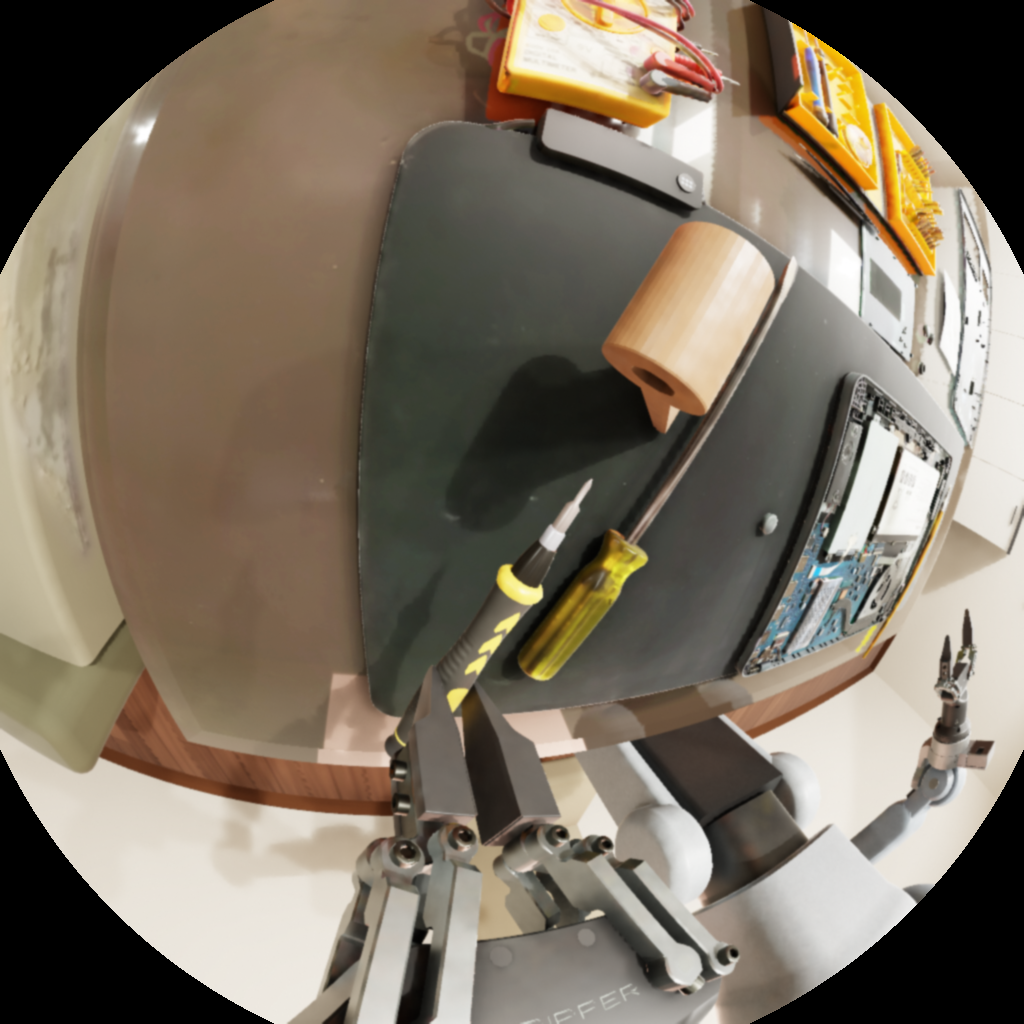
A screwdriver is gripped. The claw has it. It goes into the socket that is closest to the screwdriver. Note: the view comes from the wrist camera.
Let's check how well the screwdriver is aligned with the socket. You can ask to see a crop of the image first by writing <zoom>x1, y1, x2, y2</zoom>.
<zoom>420, 320, 740, 640</zoom>
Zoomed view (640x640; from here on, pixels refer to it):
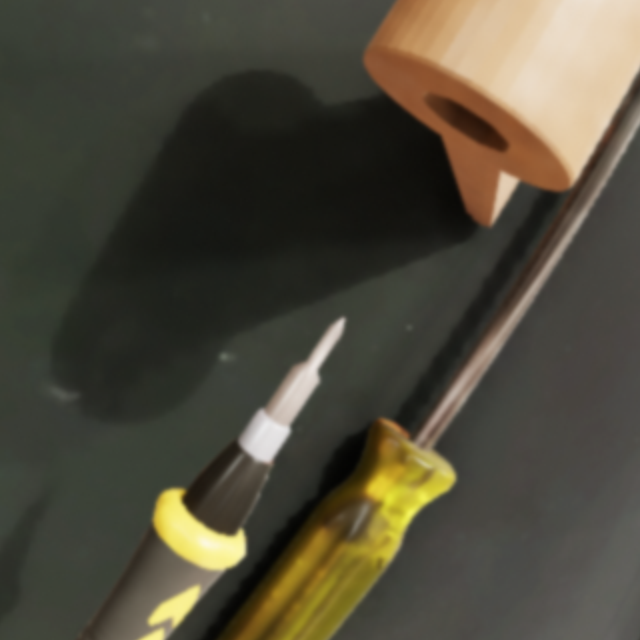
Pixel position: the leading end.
(343, 317)
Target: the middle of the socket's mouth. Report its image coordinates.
(466, 122)
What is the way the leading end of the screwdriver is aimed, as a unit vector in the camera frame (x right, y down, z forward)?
[0.52, -0.81, -0.26]
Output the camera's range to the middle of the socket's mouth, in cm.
10.8 cm
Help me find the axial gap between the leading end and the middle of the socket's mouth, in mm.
31.4 mm
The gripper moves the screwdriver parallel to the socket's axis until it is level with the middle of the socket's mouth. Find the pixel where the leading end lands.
(468, 120)
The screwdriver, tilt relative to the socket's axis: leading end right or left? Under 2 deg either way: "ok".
ok
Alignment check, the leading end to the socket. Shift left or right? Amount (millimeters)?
left, 0.1 mm
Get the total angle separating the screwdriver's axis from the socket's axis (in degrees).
2 deg
